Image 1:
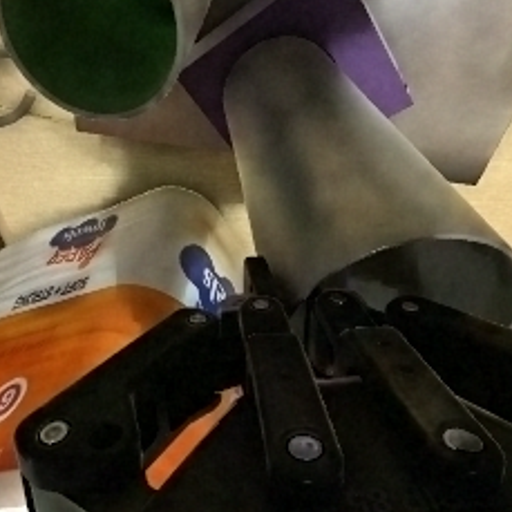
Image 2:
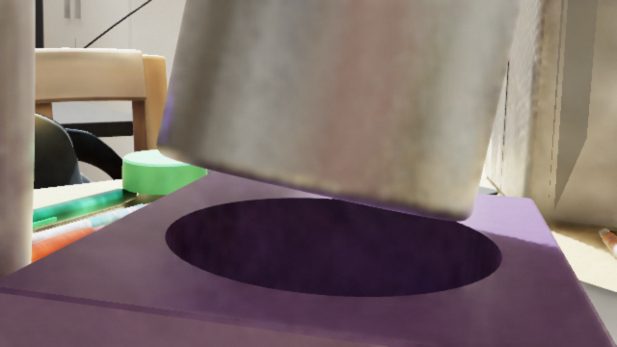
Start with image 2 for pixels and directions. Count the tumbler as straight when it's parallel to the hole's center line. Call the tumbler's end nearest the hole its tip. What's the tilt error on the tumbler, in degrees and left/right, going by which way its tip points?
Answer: 9° left

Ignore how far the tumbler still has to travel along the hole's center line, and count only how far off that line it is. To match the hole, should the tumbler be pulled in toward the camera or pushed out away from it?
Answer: Pulled in

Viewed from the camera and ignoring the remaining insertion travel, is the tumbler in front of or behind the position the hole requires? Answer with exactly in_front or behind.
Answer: behind

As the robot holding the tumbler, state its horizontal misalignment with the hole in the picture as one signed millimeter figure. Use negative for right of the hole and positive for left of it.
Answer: +5.3 mm

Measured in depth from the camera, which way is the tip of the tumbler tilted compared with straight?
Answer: Toward the camera

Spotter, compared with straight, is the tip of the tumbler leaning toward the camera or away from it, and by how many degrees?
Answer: Toward the camera, 11°
